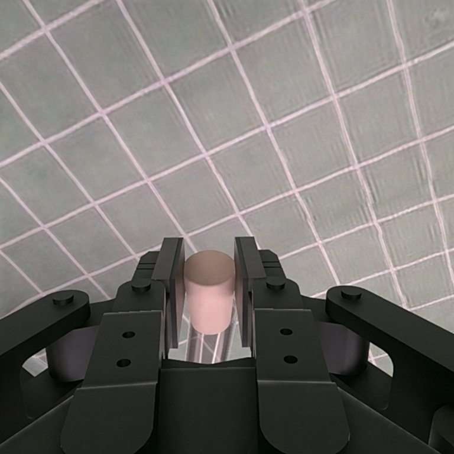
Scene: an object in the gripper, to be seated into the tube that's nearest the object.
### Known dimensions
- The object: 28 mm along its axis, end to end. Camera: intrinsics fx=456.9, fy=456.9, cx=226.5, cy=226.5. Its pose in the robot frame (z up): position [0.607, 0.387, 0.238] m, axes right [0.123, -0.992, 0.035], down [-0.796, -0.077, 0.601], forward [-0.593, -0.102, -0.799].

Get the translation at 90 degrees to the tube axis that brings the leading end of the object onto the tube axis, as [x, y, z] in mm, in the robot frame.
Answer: [0.1, -1.9, -7.8]
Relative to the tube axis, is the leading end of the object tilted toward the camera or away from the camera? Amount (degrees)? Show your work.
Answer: Leading end at (210, 319)
20 mm back along its center line: (209, 282)
If it were straight, that would be at (216, 282)
The difference has a component of 1.1 px toward the camera
At about 1.96 px/mm, that's 1.1 / 1.96 = 0.6 mm
Its tail end leans asin(0.6 / 20) = 2° that way, so its leading end points away from the camera
So: away, 2°
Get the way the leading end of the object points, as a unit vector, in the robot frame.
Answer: [-0.99, -0.12, -0.03]
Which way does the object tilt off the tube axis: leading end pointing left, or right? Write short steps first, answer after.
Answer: Leading end at (210, 319)
20 mm back along its center line: (209, 282)
If it were straight, that would be at (216, 282)
The difference has a component of 6.3 px left
At about 2.78 px/mm, that's 6.3 / 2.78 = 2.3 mm
Its tail end leans asin(2.3 / 20) = 7° that way, so its leading end points right
So: right
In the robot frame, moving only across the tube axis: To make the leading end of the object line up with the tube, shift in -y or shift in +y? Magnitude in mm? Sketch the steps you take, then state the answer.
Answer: Move right ≈ 0.9 mm, along [0.00, -0.99, 0.13]
Move away from the camera ≈ 8.0 mm, along [0.01, -0.13, -0.99]
y: 0.9 × -0.99 + 8.0 × -0.13 = -1.9 mm
So: -y, 1.9 mm
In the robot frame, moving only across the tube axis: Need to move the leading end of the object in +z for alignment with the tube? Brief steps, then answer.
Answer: Move right ≈ 0.9 mm, along [0.00, -0.99, 0.13]
Move away from the camera ≈ 8.0 mm, along [0.01, -0.13, -0.99]
z: 0.9 × 0.13 + 8.0 × -0.99 = -7.8 mm
So: no
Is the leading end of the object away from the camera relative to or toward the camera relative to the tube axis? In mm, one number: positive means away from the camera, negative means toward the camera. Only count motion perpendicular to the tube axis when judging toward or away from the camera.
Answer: -8.0
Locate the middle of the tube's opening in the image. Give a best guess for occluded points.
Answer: (214, 306)
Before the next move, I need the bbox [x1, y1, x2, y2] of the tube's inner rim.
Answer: [193, 291, 236, 323]
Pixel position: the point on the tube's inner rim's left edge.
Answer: (193, 303)
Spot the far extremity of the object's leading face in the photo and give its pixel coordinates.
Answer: (213, 304)
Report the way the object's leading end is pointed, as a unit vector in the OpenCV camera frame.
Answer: [-0.01, 0.78, 0.62]
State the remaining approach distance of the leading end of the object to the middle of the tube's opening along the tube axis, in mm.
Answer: 1.2 mm
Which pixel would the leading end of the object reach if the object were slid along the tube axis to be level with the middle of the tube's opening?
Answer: (210, 321)
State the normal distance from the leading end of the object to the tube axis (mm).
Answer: 8.1 mm
